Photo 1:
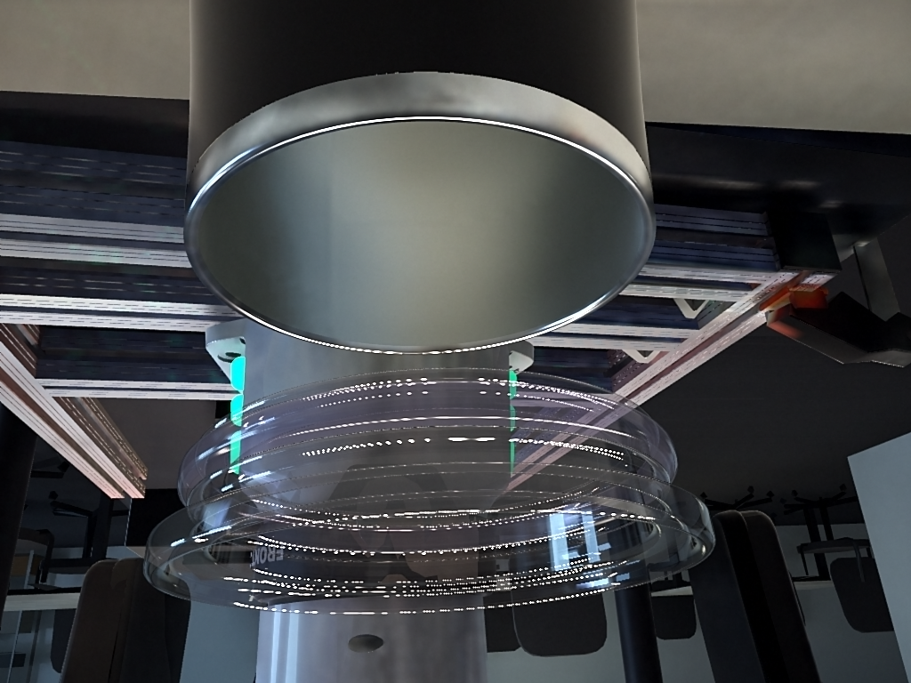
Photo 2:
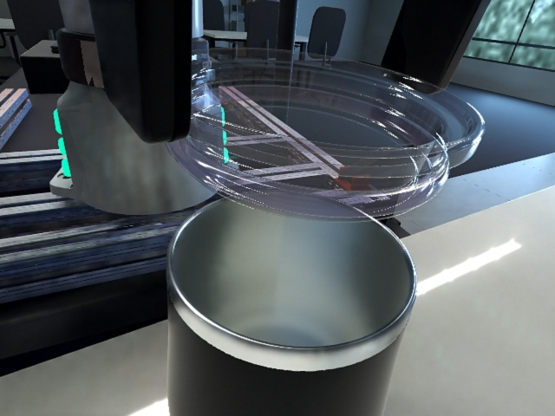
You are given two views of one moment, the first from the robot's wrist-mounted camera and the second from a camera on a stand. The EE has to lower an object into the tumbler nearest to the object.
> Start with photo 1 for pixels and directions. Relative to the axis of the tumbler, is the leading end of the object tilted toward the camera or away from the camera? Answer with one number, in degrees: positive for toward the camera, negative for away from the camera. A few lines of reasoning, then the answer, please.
If it were straight, the object would be seen about 77° from end-on
It's seen about 72° from end-on
Its tail end leans 77 - 72 = 5° toward the camera, so its leading end points away from the camera
=> -5
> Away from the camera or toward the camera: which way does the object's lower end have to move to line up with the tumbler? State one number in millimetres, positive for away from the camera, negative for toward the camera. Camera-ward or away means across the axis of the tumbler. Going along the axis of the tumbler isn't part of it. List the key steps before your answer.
Photo 1: leading end at [430, 462], tumbler at [424, 269]
Photo 2: leading end at [303, 146], tumbler at [292, 245]
Let g be the gap along the axis, d the offset away from photo 1's camera, and s the offset to the right in photo 1
s ≈ 0.0 mm
In photo 1 it looks 29.9 mm out along the axis: 0.87 g + 0.49 d = 29.9
In photo 2 it looks -0.5 mm across the axis (right is positive): -0.67 d - 0.74 s = -0.5
Solving: g = 33.9 mm, d = 0.7 mm
=> -0.7
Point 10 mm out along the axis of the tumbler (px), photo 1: [426, 321]
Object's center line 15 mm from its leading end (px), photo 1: [434, 562]
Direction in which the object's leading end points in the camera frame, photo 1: [-0.05, -0.88, 0.47]
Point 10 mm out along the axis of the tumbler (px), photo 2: [295, 220]
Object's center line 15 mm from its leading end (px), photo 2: [313, 90]
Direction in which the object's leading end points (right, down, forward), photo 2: [-0.12, 0.81, 0.57]
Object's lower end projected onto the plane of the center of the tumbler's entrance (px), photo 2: [291, 244]
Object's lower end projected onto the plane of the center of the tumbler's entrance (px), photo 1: [424, 271]
